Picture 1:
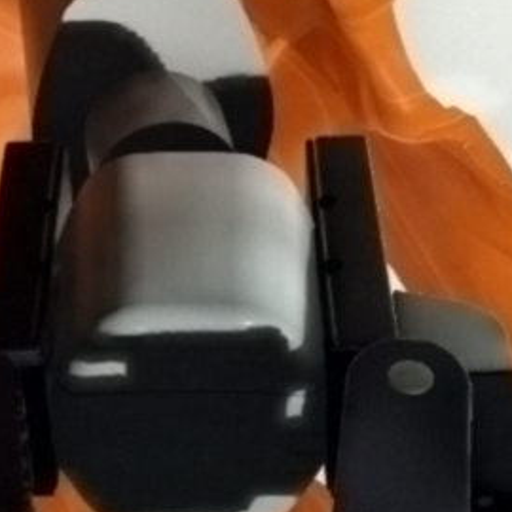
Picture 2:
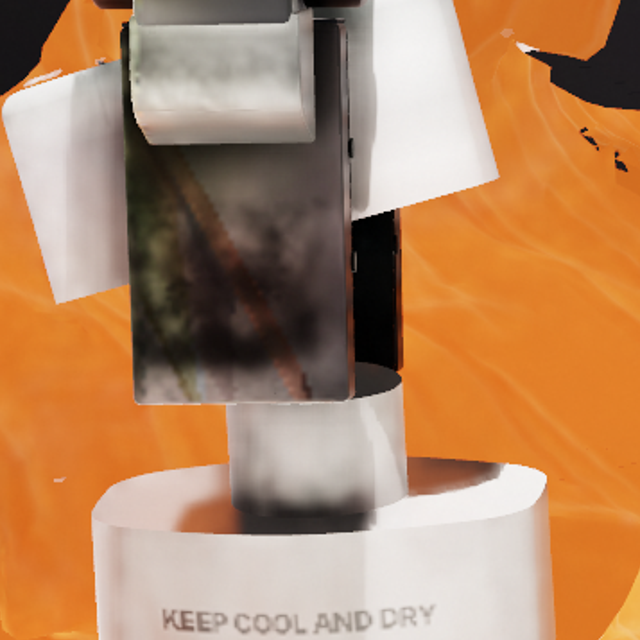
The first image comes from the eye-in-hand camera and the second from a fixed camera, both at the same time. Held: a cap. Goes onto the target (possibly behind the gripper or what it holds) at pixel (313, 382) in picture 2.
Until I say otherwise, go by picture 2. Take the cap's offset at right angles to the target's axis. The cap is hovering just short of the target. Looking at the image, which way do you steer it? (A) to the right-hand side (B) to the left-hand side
A
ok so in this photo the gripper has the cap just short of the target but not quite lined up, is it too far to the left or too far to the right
too far to the left
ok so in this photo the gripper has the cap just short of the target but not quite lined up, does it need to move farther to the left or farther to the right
farther to the right
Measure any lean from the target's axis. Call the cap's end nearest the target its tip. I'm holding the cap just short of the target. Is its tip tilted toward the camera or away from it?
Toward the camera.
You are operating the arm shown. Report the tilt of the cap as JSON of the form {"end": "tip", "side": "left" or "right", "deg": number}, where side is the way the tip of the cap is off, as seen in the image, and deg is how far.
{"end": "tip", "side": "right", "deg": 12}
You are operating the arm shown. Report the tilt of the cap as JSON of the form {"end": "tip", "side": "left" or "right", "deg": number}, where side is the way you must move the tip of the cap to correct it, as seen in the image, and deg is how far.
{"end": "tip", "side": "left", "deg": 12}
